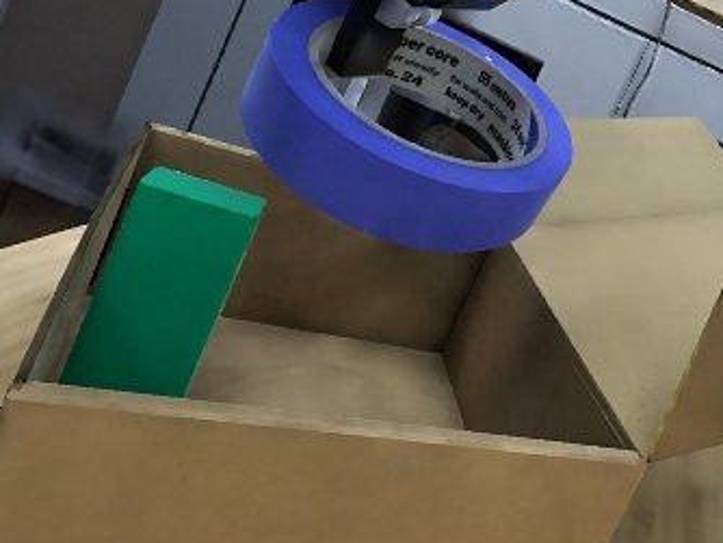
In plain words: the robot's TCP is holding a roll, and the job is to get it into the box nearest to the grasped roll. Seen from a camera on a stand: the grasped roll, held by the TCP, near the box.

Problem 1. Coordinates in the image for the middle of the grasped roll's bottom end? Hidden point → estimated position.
(405,145)

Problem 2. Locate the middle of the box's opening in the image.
(360,270)

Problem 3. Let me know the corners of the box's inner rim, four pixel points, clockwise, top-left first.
(143,129), (501,225), (638,450), (18,379)

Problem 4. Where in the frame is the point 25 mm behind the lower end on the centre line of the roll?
(436,88)

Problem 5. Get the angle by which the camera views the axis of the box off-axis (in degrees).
67 deg

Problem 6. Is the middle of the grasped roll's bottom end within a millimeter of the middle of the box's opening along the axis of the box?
no

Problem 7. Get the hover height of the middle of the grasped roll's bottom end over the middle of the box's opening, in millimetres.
40.8 mm

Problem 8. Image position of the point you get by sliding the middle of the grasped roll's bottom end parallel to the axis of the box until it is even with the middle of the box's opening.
(359,251)

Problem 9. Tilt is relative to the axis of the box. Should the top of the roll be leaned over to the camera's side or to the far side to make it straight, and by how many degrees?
To the far side, 18 degrees.

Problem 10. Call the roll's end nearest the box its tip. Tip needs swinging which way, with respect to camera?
Toward the camera.

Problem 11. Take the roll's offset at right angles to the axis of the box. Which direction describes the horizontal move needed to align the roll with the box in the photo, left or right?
Right

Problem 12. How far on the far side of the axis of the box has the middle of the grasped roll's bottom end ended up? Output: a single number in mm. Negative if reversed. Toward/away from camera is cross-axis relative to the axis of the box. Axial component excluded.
+15.1

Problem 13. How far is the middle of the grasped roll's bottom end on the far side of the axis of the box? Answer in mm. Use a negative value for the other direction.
+15.1

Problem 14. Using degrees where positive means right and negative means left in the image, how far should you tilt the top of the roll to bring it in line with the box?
-4°

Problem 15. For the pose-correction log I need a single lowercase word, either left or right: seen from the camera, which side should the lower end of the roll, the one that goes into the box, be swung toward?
right
